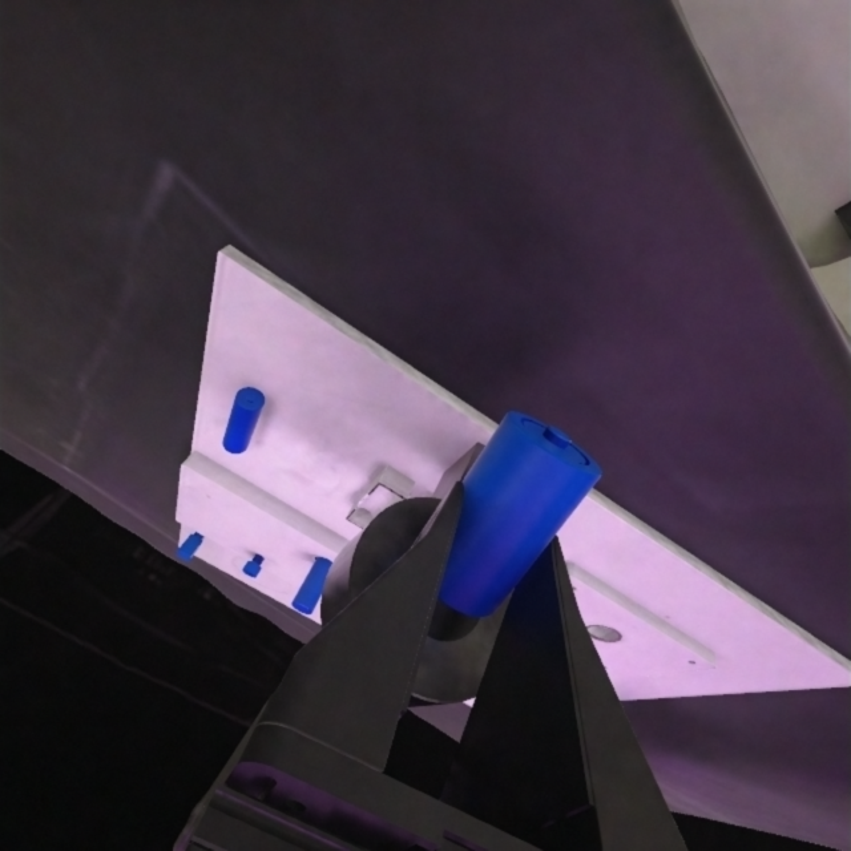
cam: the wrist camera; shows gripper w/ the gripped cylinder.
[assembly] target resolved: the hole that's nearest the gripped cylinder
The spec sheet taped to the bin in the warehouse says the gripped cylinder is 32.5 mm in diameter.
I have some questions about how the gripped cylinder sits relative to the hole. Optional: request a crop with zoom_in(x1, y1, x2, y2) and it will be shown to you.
zoom_in(340, 410, 660, 730)
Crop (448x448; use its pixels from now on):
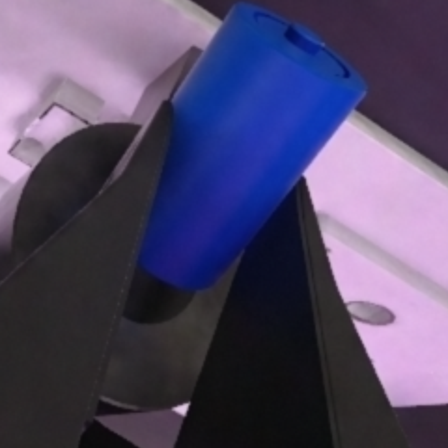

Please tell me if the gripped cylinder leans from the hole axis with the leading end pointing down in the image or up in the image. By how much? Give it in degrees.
Down, 22.6°

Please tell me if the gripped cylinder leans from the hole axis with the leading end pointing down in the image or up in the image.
Down

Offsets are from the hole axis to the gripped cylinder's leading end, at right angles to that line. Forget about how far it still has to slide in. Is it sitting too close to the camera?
No

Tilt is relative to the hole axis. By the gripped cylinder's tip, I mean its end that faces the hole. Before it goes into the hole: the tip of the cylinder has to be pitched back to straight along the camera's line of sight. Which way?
Away from the lens

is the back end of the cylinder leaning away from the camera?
yes

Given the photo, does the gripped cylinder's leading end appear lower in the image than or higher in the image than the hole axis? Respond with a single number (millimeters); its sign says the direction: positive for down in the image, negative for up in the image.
-0.8

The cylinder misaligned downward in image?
No

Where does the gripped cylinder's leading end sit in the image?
[162, 235]

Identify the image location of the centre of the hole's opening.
[144, 248]

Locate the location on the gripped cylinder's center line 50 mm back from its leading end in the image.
[279, 72]

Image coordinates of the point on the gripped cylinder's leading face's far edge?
[201, 226]

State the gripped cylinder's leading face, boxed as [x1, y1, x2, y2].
[104, 186, 220, 293]

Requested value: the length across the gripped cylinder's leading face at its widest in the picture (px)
140 px

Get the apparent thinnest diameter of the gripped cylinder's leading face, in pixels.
74 px

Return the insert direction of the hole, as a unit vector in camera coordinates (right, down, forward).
[-0.46, 0.51, 0.73]

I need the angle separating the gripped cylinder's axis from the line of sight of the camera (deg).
58.0°

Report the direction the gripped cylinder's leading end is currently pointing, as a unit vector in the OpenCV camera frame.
[-0.48, 0.82, 0.31]

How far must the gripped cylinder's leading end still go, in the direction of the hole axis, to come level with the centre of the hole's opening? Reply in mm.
7.5 mm

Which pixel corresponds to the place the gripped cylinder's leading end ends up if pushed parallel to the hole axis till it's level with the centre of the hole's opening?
[147, 243]

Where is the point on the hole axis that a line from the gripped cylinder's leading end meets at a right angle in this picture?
[159, 241]

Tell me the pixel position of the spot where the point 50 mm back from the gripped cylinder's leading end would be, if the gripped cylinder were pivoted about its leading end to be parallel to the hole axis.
[302, 165]
